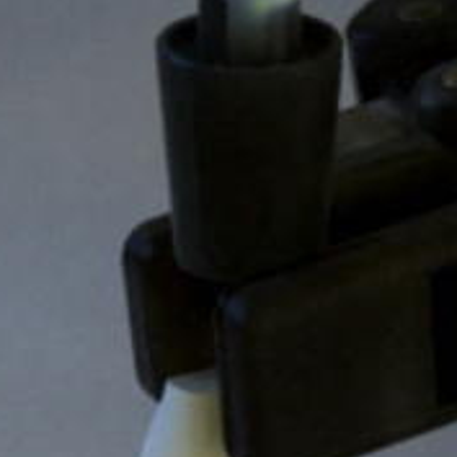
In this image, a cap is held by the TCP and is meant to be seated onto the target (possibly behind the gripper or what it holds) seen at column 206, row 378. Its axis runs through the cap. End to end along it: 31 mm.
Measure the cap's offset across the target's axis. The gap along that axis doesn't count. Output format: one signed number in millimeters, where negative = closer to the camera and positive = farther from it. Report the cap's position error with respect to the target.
-3.5
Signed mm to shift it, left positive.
4.5 mm
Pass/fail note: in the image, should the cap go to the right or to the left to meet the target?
To the left
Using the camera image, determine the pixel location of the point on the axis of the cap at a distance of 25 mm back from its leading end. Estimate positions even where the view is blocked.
[249, 26]
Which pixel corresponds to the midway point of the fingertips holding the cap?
[185, 362]
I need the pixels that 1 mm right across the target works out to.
9.6
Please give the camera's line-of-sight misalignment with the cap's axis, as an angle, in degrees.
68°
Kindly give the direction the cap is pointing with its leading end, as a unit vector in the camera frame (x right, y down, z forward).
[0.03, 0.92, 0.40]
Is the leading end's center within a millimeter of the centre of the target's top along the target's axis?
No
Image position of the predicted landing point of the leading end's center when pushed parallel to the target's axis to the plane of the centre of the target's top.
[250, 391]
